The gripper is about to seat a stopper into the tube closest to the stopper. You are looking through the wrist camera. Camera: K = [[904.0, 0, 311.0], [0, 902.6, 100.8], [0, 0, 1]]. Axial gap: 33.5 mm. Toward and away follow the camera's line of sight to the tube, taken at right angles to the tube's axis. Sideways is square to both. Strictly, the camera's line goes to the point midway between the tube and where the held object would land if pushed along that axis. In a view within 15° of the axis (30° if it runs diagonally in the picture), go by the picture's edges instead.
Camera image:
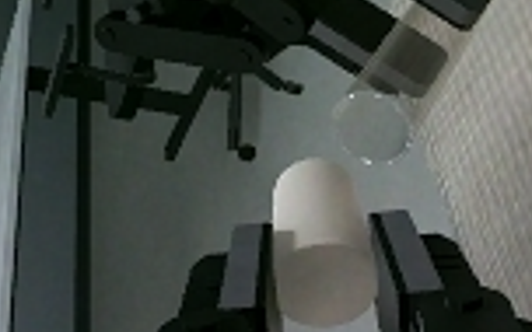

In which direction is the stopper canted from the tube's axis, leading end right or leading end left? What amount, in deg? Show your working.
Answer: Leading end at [314, 190]
30 mm back along its center line: [325, 288]
If it were straight, that would be at [249, 286]
The difference has a component of 63.7 px right
At about 5.8 px/mm, that's 63.7 / 5.8 = 11.0 mm
Its rear end leans asin(11.0 / 30) = 22° that way, so its leading end points left
So: Left, 22°
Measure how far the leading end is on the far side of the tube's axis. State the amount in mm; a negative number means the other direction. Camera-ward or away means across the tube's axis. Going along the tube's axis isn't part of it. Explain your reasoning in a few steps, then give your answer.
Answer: Leading end at [314, 190], tube at [371, 130]
Gap along the axis ≈ 33.5 mm
Pushed straight in, it lands at [370, 109]
Its miss has a component of 17.3 px toward the camera
Scale that way ≈ 3.46 px/mm
Offset = 17.3 / 3.46 = 5.0 mm
So: -5.0
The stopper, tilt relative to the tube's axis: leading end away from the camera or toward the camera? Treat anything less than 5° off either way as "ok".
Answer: Away
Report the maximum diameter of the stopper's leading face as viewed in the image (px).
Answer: 82 px
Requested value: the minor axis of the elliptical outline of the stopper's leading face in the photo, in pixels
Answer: 67 px
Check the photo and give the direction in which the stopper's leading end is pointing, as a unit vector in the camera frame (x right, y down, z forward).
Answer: [-0.06, -0.47, 0.88]
